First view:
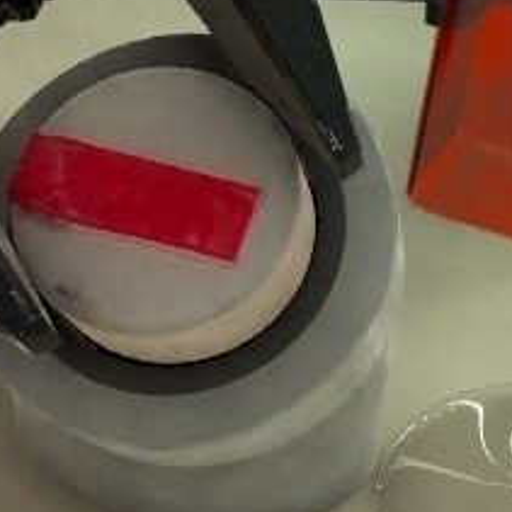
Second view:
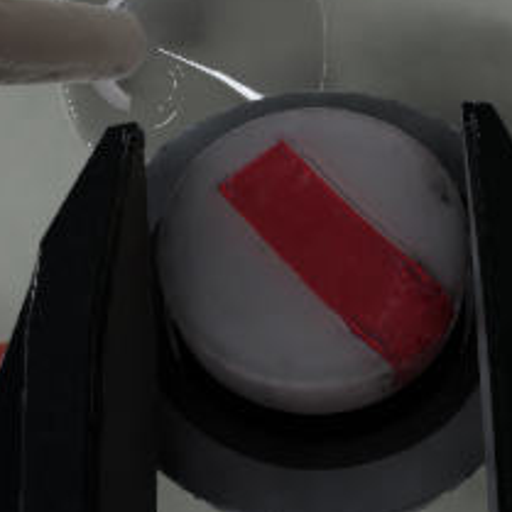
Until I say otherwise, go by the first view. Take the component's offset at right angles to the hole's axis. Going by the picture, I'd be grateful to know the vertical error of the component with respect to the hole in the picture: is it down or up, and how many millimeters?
Down, 1.4 mm
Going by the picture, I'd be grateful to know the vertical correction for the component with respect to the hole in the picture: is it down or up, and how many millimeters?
Up, 1.4 mm
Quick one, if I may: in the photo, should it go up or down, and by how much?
Up, 1.4 mm
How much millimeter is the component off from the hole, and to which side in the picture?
1.3 mm to the right
